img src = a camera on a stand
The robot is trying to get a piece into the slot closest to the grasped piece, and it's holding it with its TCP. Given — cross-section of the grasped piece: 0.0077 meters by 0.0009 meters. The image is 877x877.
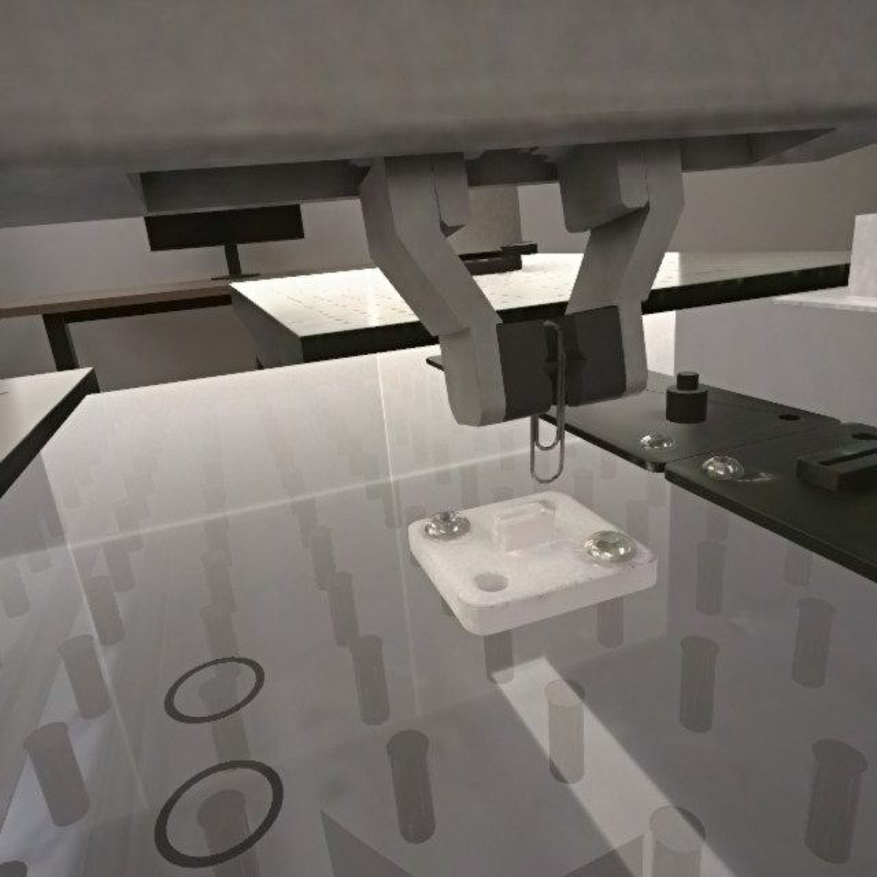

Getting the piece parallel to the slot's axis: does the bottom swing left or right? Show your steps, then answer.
Bottom at (547,483)
30 mm back along its center line: (548,344)
If it were straight, that would be at (542,341)
The difference has a component of 5.9 px right
At about 5.25 px/mm, that's 5.9 / 5.25 = 1.1 mm
Its top leans asin(1.1 / 30) = 2° that way, so its bottom points left
Answer: right
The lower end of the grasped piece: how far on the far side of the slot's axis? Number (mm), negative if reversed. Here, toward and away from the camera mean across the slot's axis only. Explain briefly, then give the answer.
Bottom at (547,483), slot at (522,512)
Gap along the axis ≈ 4.0 mm
Pushed straight in, it lands at (547,500)
Its miss has a component of 11.2 px to the far side
Scale that way ≈ 2.0 px/mm
Offset = 11.2 / 2.0 = 5.6 mm
Answer: 5.6
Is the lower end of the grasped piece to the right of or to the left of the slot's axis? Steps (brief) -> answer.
Bottom at (547,483), slot at (522,512)
Gap along the axis ≈ 4.0 mm
Pushed straight in, it lands at (547,500)
Its miss has a component of 25.7 px right
Scale that way ≈ 4.84 px/mm
Offset = 25.7 / 4.84 = 5.3 mm
Answer: right
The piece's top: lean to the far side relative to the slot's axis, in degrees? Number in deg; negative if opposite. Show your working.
If it were straight, the piece would be seen about 67° from end-on
It's seen about 62° from end-on
Its top leans 67 - 62 = 5° to the near side, so its bottom points to the far side
Answer: -5
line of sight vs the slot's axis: 65°
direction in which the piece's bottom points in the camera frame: [0.06, 0.91, 0.41]
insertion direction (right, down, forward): [0.08, 0.95, 0.31]
